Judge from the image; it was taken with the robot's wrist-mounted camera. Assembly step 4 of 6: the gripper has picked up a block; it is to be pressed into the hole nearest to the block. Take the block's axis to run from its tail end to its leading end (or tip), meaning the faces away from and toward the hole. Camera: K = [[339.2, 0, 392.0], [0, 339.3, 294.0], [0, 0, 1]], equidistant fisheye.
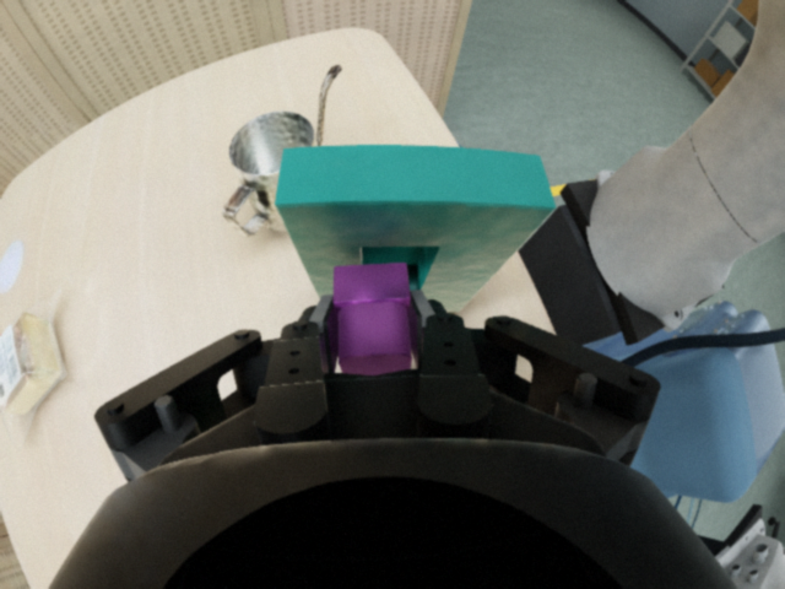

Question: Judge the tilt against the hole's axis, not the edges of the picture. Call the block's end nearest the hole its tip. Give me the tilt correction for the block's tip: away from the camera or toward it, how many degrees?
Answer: Toward the camera, 14°
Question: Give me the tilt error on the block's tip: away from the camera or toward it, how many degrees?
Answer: Away from the camera, 14°
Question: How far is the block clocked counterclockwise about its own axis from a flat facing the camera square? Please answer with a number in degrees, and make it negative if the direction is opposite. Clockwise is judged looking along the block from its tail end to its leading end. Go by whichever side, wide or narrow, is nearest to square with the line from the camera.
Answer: 0
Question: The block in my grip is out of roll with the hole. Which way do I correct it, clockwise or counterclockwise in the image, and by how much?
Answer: Clockwise, by 2°.
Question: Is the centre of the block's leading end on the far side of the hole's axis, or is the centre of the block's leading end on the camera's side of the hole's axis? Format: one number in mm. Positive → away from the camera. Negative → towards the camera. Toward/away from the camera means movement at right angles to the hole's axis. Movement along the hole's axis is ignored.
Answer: -8
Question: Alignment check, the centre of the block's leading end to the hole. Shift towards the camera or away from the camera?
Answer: Away
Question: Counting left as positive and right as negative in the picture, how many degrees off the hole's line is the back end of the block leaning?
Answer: -2°
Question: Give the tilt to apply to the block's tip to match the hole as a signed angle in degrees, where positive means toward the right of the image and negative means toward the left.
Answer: +2°
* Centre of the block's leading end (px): (372, 302)
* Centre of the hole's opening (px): (395, 274)
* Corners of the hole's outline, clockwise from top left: (359, 247), (440, 246), (419, 292), (363, 294)
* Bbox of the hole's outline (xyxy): [359, 246, 440, 294]
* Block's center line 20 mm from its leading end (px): (374, 339)
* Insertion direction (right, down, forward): [-0.04, -0.95, 0.30]
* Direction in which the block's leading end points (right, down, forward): [-0.07, -0.85, 0.52]
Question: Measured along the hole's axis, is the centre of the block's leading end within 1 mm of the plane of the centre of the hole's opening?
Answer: No
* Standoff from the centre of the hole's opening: 18 mm
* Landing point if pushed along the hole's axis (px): (371, 269)
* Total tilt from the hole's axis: 14°
